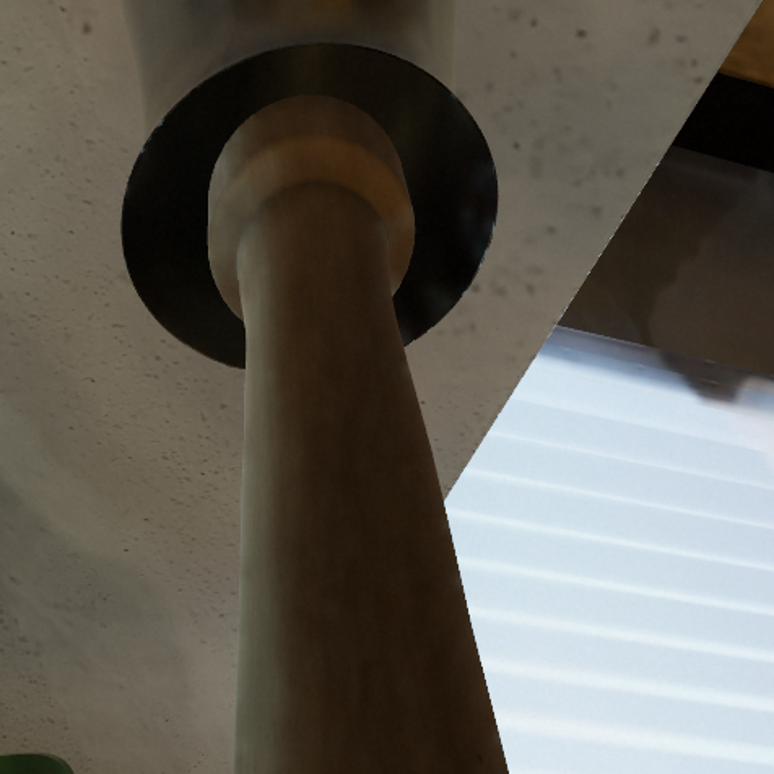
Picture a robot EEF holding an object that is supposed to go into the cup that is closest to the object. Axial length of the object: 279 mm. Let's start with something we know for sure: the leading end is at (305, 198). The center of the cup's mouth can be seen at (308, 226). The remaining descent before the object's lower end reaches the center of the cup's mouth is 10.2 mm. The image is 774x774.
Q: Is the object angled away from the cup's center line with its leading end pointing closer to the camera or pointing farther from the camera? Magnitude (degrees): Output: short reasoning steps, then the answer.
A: If it were straight, the object would be seen about 39° from end-on
It's seen about 25° from end-on
Its back end leans 39 - 25 = 14° closer to the camera, so its leading end points farther from the camera
=> Farther, 14°
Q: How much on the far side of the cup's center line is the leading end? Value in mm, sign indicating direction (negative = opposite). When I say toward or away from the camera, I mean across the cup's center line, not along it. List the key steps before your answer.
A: Leading end at (305, 198), cup at (308, 226)
Gap along the axis ≈ 10.2 mm
Pushed straight in, it lands at (302, 162)
Its miss has a component of 64.8 px closer to the camera
Scale that way ≈ 4.26 px/mm
Offset = 64.8 / 4.26 = 15.2 mm
=> -15.2
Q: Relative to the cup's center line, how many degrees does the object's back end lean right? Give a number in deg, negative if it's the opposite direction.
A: 1
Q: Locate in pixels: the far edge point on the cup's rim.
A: (318, 369)
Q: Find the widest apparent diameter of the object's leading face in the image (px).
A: 205 px
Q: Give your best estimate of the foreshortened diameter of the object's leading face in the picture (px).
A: 189 px
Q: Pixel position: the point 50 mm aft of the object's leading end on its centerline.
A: (319, 332)
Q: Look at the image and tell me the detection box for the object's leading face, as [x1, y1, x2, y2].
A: [209, 91, 402, 293]
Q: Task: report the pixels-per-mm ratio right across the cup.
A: 4.7
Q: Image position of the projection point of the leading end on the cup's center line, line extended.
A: (311, 261)
